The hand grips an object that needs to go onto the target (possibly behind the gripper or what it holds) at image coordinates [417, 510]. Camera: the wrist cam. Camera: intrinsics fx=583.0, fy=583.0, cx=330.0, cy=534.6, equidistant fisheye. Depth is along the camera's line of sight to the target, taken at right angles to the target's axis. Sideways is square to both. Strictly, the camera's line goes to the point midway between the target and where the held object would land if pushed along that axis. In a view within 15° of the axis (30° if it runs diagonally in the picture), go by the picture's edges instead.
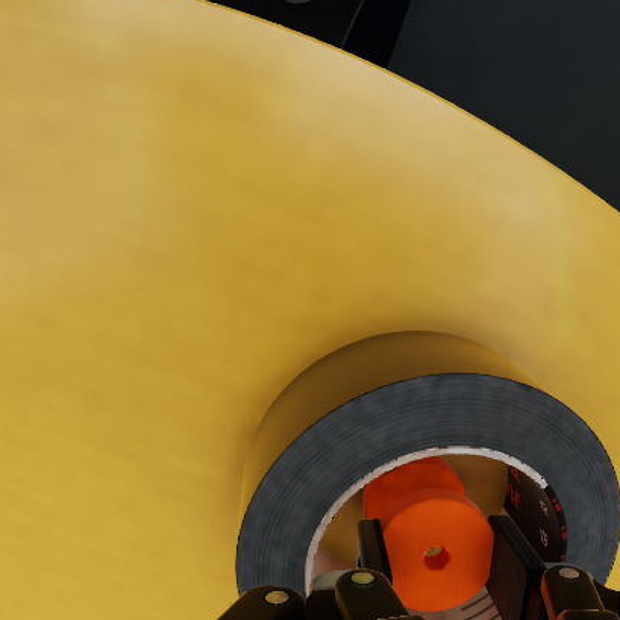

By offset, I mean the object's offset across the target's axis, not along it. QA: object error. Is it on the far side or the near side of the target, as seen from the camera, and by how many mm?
Near side, 5 mm
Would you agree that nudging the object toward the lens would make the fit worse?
Yes
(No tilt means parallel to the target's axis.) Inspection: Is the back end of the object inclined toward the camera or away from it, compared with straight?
The back end is inclined 9° toward the camera.
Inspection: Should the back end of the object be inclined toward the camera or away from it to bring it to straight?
The back end should be inclined 9° away from the camera.
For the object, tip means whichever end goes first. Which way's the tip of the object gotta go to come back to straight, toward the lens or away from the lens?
Toward
